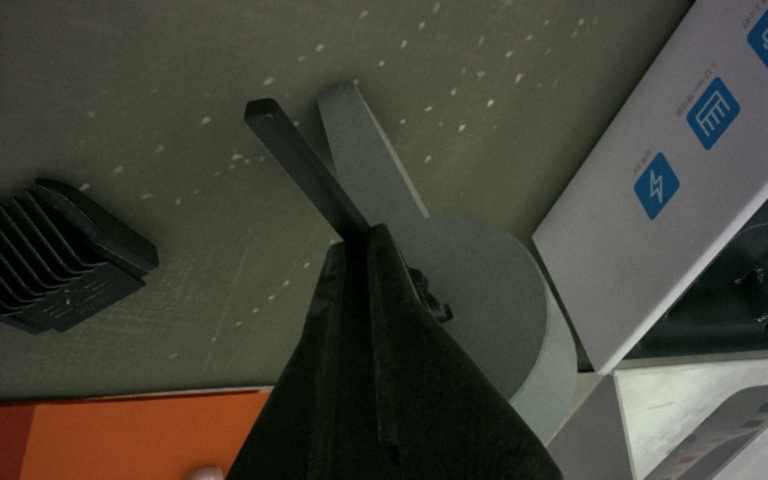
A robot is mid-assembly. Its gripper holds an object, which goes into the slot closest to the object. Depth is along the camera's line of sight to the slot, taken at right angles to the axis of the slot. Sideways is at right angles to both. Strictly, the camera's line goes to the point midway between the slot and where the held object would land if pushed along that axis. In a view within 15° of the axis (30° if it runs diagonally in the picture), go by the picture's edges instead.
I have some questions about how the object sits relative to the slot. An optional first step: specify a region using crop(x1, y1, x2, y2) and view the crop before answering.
crop(380, 280, 480, 380)
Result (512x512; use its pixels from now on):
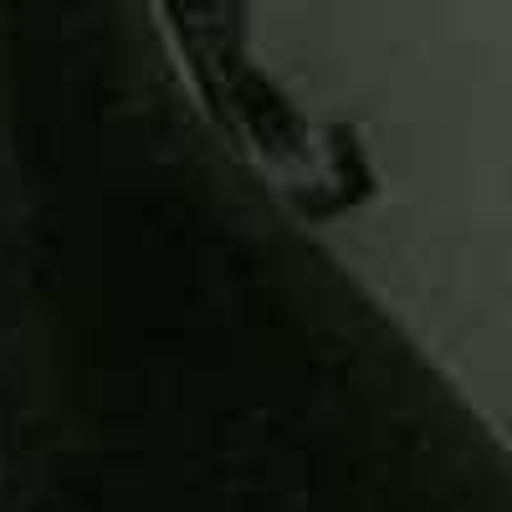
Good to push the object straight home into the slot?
No. Twist the object 24.1° counterclockwise, as seen from its back end. Then slide it straight in.
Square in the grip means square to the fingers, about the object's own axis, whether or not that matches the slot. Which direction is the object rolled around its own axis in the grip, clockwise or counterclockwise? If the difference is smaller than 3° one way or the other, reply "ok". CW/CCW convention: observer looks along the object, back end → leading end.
clockwise
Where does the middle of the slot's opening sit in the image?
x=234, y=216
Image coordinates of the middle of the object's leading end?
x=218, y=185
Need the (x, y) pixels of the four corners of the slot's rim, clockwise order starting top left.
x=92, y=238, x=346, y=114, x=379, y=193, x=122, y=318
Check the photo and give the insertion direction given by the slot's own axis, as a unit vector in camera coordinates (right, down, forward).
[0.36, 0.48, 0.80]
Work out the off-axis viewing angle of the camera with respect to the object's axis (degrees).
31.4
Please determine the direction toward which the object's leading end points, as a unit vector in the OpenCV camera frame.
[0.36, 0.48, 0.80]
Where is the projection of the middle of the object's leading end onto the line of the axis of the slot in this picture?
x=214, y=189
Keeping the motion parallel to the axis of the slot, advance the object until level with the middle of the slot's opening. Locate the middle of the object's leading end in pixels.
x=239, y=211
